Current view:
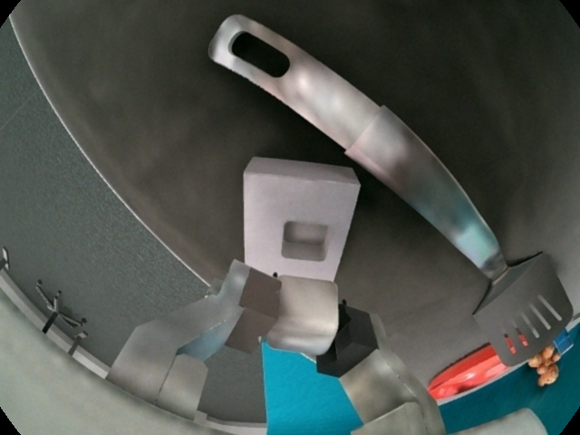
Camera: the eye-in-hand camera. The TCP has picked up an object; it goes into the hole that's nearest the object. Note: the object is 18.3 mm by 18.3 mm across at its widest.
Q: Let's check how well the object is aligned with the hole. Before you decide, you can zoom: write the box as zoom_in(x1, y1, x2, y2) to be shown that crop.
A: zoom_in(220, 170, 440, 390)
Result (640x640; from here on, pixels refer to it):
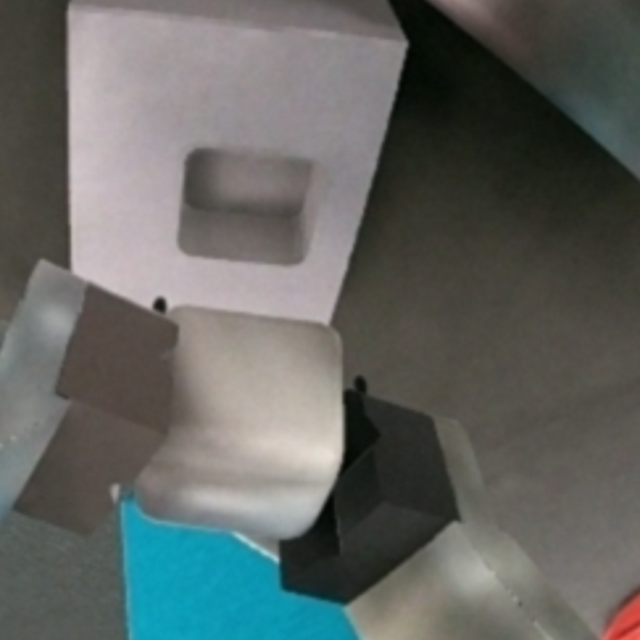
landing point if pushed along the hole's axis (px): (246, 209)
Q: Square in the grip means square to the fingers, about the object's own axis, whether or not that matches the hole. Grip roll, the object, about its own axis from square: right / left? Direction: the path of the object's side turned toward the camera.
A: left
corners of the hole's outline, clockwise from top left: (185, 145), (331, 160), (305, 267), (175, 254)
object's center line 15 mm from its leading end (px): (231, 475)
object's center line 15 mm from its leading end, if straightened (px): (242, 474)
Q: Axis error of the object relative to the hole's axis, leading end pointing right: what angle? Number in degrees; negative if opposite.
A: +3.8
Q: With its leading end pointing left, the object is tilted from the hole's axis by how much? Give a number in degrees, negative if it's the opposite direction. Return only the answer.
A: -3.8
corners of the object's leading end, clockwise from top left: (166, 290), (342, 313), (311, 406), (160, 386)
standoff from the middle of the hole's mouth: 25 mm
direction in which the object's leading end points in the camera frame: [0.12, -0.55, 0.82]
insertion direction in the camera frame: [0.06, -0.54, 0.84]
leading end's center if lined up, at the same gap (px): (248, 356)
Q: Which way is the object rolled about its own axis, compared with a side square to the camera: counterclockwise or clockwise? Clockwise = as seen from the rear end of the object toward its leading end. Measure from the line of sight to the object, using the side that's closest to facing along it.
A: clockwise
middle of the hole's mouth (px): (249, 210)
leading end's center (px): (244, 354)
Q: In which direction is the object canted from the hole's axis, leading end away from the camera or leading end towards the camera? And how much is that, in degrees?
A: towards, 1.4 degrees
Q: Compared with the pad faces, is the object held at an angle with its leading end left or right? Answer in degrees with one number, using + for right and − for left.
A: -0.2
